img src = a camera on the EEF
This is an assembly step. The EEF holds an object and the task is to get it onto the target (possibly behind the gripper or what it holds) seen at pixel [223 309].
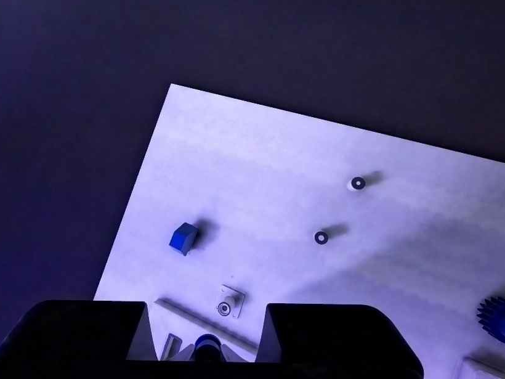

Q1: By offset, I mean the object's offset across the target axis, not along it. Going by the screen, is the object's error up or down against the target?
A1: The error is down on the screen.

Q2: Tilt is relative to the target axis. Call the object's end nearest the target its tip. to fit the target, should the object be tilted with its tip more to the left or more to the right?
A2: right

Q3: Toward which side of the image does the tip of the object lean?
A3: Left

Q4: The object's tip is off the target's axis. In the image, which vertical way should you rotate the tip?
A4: Up

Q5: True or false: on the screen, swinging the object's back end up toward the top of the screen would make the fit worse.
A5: True

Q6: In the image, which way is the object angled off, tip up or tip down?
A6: Tip down
